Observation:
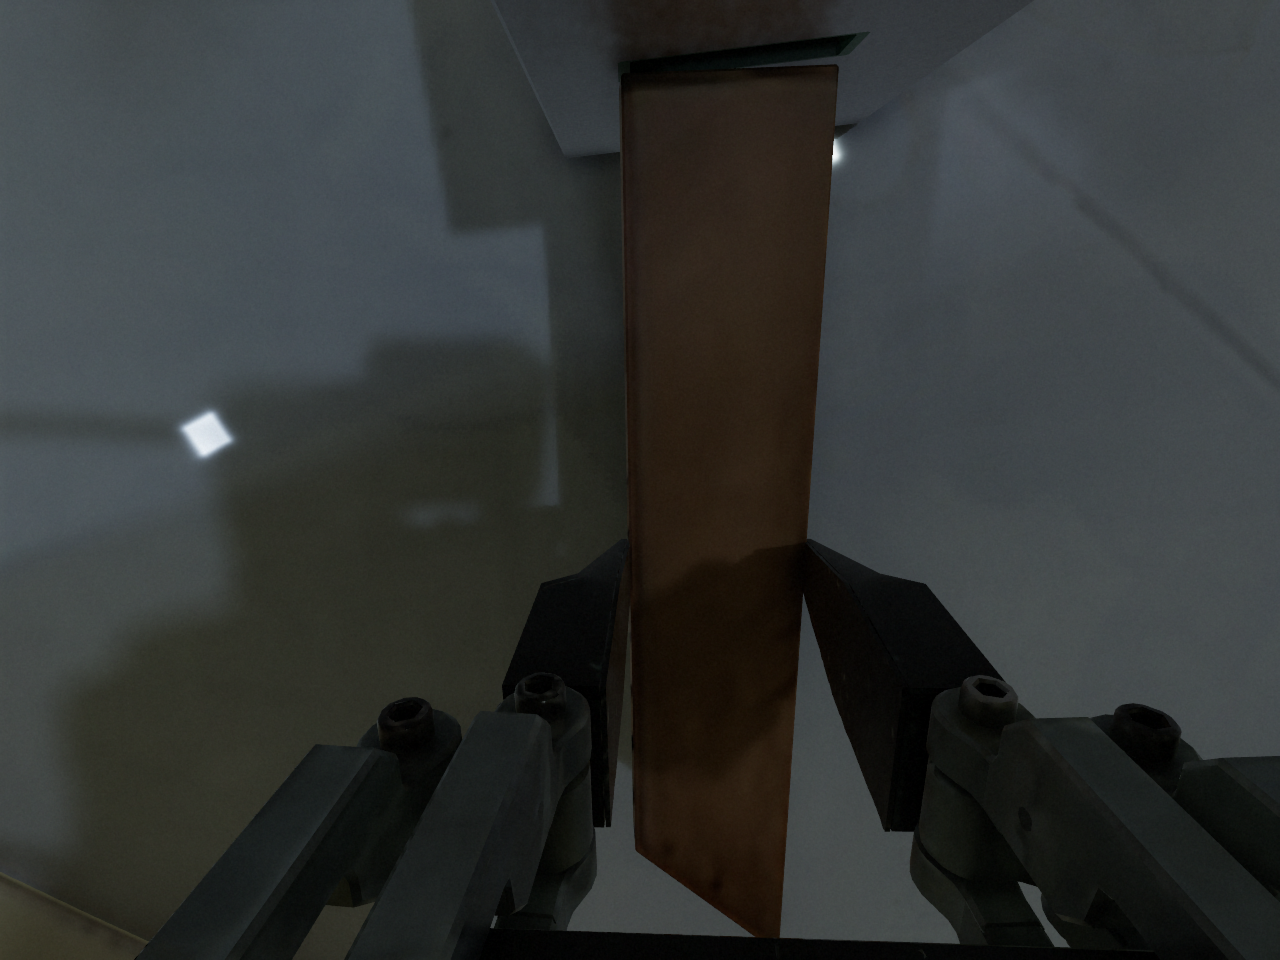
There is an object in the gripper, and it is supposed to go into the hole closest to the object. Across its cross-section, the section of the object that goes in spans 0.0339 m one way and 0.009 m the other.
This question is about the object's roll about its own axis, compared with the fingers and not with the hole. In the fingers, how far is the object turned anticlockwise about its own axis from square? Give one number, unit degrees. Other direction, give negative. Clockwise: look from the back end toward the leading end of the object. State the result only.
-5.9
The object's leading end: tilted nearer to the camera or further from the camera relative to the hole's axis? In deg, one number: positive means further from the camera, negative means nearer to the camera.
-0.5
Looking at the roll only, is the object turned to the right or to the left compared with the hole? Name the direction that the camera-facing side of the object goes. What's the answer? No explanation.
Right
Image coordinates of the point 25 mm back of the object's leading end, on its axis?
(722, 238)
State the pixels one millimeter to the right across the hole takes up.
6.5
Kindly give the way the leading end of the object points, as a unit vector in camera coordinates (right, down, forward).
[-0.02, -0.95, -0.30]
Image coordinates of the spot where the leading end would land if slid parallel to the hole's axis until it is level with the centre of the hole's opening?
(725, 59)
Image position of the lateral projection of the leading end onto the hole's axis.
(739, 70)
